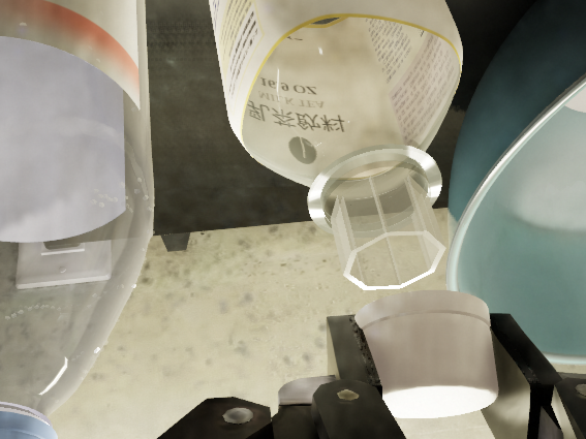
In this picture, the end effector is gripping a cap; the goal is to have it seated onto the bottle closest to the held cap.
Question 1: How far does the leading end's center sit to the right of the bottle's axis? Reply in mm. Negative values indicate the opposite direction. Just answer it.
+2.2

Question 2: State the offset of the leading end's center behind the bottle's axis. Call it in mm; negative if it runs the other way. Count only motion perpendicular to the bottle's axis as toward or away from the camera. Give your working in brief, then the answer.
Leading end at [420, 315], bottle at [394, 261]
Gap along the axis ≈ 12.8 mm
Pushed straight on, it lands at [406, 268]
Its miss has a component of 9.5 px away from the viewer
Scale that way ≈ 2.32 px/mm
Offset = 9.5 / 2.32 = 4.1 mm
Answer: +4.1

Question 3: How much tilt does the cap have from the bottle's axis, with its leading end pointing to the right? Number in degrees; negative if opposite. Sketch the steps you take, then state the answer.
Leading end at [420, 315]
10 mm back along its center line: [424, 358]
If it were straight, that would be at [432, 355]
The difference has a component of 7.8 px to the left
At about 4.72 px/mm, that's 7.8 / 4.72 = 1.7 mm
Its back end leans asin(1.7 / 10) = 10° that way, so its leading end points to the right
Answer: +10

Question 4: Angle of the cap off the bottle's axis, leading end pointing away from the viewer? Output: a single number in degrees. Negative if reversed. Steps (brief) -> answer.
Leading end at [420, 315]
10 mm back along its center line: [424, 358]
If it were straight, that would be at [432, 355]
The difference has a component of 2.4 px away from the viewer
At about 2.0 px/mm, that's 2.4 / 2.0 = 1.2 mm
Its back end leans asin(1.2 / 10) = 7° that way, so its leading end points toward the viewer
Answer: -7
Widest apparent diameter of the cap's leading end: 134 px
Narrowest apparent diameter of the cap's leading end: 47 px
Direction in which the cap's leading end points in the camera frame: [-0.01, -0.89, 0.45]
